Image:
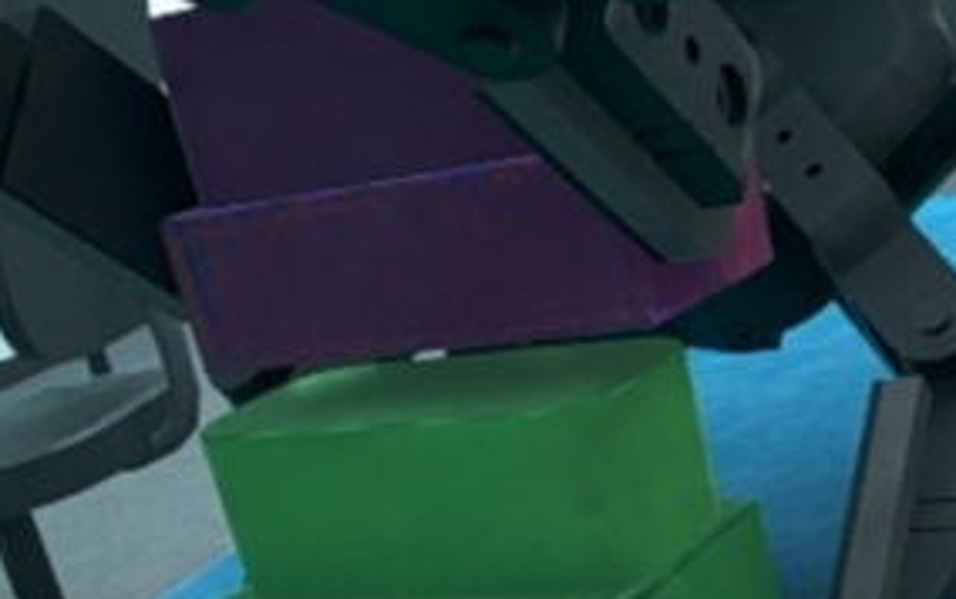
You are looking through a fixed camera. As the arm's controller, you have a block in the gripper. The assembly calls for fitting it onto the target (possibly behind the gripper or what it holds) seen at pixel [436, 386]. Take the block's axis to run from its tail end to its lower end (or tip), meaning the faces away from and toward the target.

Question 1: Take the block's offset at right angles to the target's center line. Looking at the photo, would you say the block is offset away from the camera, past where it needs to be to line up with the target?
Yes
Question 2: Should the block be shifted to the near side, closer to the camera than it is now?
Yes
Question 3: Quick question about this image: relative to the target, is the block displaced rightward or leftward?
It's displaced rightward.
